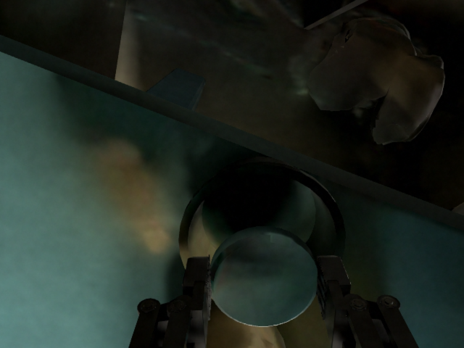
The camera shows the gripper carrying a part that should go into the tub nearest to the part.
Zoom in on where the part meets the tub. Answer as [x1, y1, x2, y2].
[130, 78, 400, 348]
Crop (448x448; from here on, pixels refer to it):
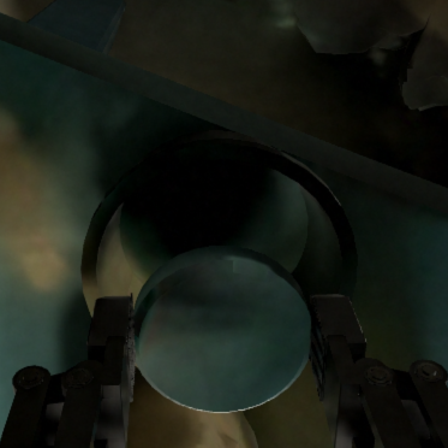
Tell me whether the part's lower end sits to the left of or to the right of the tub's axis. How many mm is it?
left, 1.1 mm
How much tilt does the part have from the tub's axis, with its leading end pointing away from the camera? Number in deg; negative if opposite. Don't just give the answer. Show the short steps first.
Leading end at [219, 318]
10 mm back along its center line: [222, 342]
If it were straight, that would be at [222, 341]
The difference has a component of 1.2 px further from the camera
At about 3.57 px/mm, that's 1.2 / 3.57 = 0.3 mm
Its rear end leans asin(0.3 / 10) = 2° that way, so its leading end points nearer to the camera
So: -2
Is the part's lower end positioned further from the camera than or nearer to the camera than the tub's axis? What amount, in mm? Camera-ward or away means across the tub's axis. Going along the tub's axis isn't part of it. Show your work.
Leading end at [219, 318], tub at [219, 274]
Gap along the axis ≈ 8.2 mm
Pushed straight in, it lands at [217, 301]
Its miss has a component of 26.0 px further from the camera
Scale that way ≈ 3.36 px/mm
Offset = 26.0 / 3.36 = 7.7 mm
So: further, 7.7 mm
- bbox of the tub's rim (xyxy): [96, 159, 341, 377]
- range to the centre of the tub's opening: 18.6 cm
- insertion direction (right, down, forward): [0.01, -0.34, 0.94]
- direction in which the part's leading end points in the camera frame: [0.01, -0.37, 0.93]
